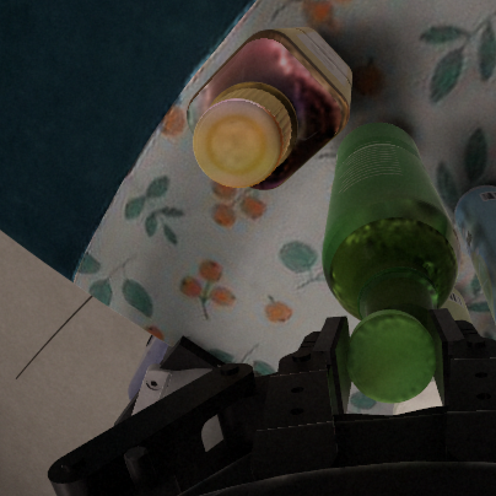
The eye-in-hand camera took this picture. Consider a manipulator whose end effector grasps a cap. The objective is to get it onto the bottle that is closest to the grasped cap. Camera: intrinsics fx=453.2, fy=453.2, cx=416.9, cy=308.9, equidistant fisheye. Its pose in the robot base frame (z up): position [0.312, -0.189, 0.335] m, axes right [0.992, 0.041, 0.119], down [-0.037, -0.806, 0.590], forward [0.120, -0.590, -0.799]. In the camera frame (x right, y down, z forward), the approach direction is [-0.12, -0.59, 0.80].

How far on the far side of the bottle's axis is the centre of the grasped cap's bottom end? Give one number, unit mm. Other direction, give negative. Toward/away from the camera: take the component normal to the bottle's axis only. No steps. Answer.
0.8
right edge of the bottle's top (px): (438, 328)
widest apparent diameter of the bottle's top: 72 px
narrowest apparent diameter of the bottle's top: 55 px
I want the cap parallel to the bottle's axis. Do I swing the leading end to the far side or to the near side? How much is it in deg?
33° to the near side
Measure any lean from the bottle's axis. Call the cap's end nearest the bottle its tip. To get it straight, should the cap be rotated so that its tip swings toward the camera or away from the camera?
Toward the camera
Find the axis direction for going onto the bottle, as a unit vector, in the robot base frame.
[0.00, 0.00, -1.00]
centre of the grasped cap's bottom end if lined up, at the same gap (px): (405, 347)
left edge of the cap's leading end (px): (348, 356)
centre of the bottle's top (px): (402, 332)
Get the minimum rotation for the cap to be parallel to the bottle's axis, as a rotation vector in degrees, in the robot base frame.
[33, 2, 0]
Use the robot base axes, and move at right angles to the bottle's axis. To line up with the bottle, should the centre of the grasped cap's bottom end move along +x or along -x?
+x
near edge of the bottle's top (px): (399, 303)
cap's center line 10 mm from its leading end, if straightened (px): (392, 371)
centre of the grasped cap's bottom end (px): (389, 351)
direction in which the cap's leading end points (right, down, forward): [-0.09, -0.06, 0.99]
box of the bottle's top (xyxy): [367, 303, 438, 359]
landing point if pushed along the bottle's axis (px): (388, 336)
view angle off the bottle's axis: 40°
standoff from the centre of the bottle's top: 8.2 mm
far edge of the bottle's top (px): (405, 359)
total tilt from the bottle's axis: 33°
